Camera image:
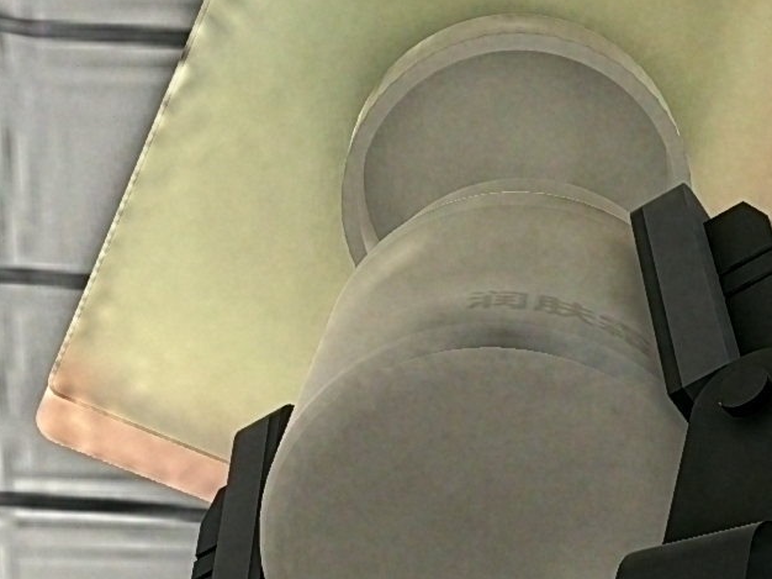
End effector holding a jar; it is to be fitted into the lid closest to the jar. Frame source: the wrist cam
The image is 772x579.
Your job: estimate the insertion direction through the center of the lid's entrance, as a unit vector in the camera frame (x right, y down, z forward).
[-0.04, -0.36, 0.93]
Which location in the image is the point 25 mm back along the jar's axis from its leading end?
(514, 425)
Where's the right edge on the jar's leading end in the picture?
(691, 329)
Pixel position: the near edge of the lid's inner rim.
(508, 48)
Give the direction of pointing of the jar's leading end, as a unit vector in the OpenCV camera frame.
[0.03, -0.39, 0.92]
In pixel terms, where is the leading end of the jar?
(526, 333)
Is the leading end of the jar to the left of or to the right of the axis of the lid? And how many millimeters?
0 mm
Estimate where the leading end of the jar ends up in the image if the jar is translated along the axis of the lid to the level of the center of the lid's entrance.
(523, 286)
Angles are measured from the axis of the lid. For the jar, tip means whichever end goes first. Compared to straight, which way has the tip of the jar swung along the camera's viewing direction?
Toward the camera
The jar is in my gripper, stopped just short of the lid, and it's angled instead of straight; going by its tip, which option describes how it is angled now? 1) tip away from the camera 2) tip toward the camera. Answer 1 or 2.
2
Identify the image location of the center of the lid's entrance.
(517, 206)
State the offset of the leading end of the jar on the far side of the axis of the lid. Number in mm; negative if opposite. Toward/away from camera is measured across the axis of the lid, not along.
12
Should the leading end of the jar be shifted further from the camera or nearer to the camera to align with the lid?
Nearer
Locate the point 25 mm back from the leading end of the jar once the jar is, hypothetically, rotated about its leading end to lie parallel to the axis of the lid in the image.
(531, 418)
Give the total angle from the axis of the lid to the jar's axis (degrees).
4.8
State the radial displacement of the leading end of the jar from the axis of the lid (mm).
12
